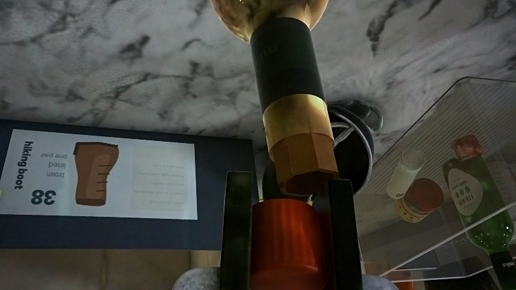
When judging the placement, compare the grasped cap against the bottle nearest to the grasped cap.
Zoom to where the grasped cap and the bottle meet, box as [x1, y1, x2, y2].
[200, 80, 410, 290]
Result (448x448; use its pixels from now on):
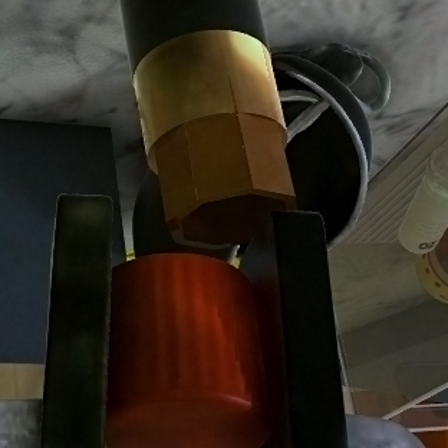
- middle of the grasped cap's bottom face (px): (172,296)
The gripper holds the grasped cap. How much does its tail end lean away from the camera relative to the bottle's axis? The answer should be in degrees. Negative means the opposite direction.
-11
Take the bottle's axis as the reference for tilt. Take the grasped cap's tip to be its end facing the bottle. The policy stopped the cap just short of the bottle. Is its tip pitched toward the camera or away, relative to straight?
Its tip is pitched away from the camera.
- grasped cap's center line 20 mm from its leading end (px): (182,432)
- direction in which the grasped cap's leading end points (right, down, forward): [-0.03, -0.76, 0.65]
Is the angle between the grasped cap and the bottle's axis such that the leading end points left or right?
right
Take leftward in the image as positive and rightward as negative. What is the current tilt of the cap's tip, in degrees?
-4°
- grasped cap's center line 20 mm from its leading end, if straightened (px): (194,440)
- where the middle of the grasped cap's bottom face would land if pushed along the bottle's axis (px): (165,254)
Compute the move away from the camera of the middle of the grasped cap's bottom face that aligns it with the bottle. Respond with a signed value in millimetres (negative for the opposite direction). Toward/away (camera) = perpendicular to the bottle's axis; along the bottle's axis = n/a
-8
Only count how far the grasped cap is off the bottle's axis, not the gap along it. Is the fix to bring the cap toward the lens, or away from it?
Toward the lens, 8 mm.
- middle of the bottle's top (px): (232,220)
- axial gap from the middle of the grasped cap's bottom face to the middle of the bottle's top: 6 mm
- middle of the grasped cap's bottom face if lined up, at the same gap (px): (241,264)
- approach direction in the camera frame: [-0.12, -0.86, 0.50]
